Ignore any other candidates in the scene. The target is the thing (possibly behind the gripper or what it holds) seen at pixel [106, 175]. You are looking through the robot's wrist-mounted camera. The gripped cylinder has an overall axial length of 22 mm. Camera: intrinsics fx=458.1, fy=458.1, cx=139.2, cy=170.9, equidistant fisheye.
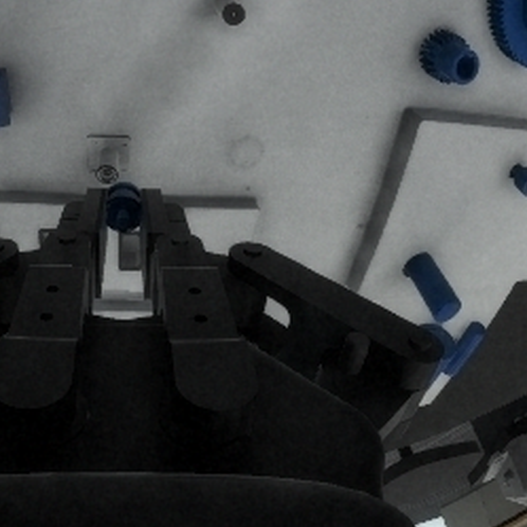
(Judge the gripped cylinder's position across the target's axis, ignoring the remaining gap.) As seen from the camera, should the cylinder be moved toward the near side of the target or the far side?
near
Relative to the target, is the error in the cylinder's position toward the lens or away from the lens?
Away from the lens
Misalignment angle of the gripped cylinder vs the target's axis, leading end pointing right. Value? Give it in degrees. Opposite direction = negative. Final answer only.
0.0
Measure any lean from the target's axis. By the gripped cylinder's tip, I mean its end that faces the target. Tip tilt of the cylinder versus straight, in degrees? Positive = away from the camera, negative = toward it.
+14.6°
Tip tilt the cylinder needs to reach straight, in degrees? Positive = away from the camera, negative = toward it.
-14.6°
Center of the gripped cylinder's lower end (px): (123, 200)
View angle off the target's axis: 31.0°
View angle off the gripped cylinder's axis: 19.4°
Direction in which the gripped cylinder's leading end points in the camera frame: [-0.03, -0.27, 0.96]
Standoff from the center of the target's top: 12 mm
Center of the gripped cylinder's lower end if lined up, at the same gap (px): (105, 191)
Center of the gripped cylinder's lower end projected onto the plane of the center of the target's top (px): (123, 183)
